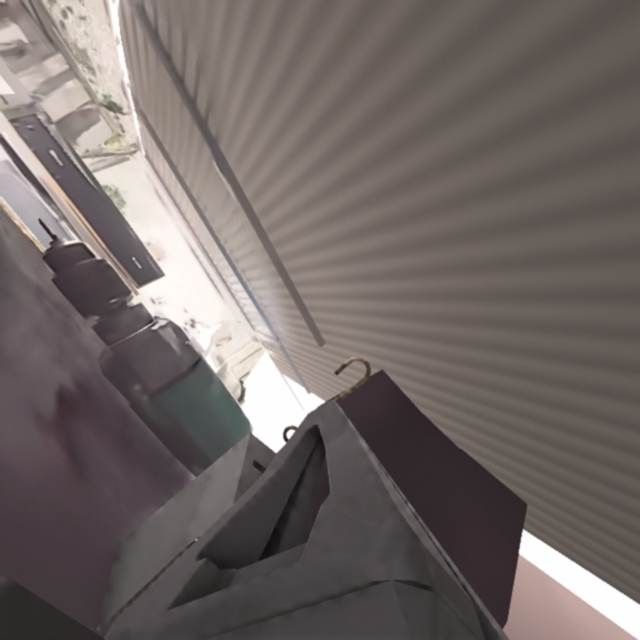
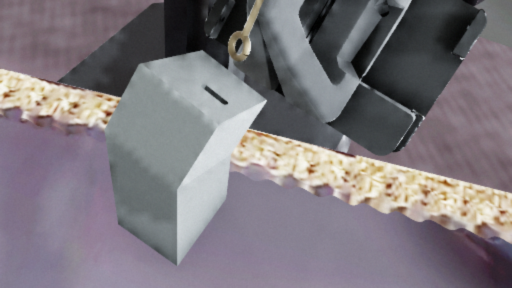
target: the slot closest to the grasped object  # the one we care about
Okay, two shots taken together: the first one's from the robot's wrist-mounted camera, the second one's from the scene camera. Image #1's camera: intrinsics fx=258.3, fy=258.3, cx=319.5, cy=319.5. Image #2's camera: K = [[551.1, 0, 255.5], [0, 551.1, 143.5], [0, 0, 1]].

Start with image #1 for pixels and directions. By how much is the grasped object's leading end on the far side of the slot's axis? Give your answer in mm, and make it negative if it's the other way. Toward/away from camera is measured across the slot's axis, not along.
3.5

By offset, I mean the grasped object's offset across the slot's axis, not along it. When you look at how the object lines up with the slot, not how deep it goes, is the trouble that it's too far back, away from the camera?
Yes

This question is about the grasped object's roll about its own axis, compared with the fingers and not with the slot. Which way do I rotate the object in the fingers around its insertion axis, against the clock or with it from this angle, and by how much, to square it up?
Against the clock, 23°

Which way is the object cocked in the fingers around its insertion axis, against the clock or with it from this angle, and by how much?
With the clock, 23°

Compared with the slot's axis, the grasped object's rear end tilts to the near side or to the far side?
Far side

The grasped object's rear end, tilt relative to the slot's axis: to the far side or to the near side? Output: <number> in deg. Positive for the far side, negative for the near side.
8

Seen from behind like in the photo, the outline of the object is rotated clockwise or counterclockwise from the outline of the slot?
clockwise

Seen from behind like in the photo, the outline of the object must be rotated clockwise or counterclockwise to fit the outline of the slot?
counterclockwise

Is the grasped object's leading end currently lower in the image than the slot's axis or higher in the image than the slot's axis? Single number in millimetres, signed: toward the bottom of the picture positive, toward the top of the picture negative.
-2.8

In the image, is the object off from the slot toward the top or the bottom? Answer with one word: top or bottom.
top
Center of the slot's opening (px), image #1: x=261, y=468
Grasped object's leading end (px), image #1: x=284, y=441
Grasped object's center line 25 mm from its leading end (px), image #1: x=328, y=405
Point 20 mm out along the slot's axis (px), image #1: x=295, y=440
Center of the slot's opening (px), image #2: x=214, y=94
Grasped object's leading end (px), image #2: x=233, y=59
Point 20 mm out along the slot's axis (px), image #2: x=249, y=38
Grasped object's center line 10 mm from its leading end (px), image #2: x=247, y=27
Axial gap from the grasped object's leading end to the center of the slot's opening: 13.8 mm
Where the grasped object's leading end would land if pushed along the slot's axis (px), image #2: x=209, y=98
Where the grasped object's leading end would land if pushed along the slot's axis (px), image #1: x=261, y=459

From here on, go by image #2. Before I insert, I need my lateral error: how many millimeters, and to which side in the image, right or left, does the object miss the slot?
0.7 mm, left
